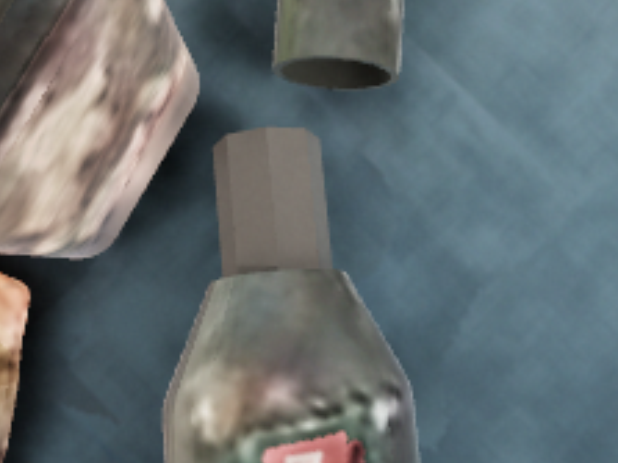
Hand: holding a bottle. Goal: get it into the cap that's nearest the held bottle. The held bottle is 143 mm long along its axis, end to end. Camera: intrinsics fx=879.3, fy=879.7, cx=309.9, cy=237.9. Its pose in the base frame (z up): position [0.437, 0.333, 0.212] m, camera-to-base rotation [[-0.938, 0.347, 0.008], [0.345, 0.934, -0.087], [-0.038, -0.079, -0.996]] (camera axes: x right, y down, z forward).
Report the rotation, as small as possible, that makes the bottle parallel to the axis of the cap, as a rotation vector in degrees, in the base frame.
[-4, 2, -9]
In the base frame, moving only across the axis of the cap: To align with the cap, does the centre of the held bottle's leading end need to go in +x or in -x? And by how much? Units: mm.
12.3 mm -x
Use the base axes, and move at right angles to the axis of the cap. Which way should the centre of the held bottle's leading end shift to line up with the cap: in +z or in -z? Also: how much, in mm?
Hard to tell from this view: somewhere between 12.0 mm -z and 2.0 mm -z. I'd look again from closer, or from another side.
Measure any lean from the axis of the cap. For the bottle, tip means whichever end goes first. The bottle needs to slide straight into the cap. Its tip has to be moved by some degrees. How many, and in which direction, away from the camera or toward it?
5 degrees, toward the camera.
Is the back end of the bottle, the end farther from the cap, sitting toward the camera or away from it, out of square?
Toward the camera
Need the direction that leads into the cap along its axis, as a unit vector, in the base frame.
[-0.41, -0.91, 0.00]
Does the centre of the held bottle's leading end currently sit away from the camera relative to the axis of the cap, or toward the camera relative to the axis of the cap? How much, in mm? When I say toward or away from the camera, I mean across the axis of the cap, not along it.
Unclear from this view: probably between 10.0 mm toward and 0.0 mm. I'd look again from closer, or from another side.
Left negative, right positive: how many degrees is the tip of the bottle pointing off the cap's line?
-9°
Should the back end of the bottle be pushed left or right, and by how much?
Left, 9°
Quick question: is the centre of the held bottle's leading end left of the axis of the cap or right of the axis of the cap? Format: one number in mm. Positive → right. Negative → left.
-13.8
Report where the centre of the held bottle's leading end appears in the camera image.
[266, 142]
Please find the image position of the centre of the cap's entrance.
[335, 74]
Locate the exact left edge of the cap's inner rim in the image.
[280, 70]
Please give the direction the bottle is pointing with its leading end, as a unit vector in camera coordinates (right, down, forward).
[-0.09, -0.98, 0.16]
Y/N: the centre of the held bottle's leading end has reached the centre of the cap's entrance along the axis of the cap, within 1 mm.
no
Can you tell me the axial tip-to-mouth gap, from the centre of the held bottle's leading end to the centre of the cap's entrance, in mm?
16.4
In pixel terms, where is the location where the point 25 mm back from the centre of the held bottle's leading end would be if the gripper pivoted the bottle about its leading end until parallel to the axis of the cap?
[257, 260]
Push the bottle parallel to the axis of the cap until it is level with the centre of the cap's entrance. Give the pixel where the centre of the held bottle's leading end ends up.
[271, 65]
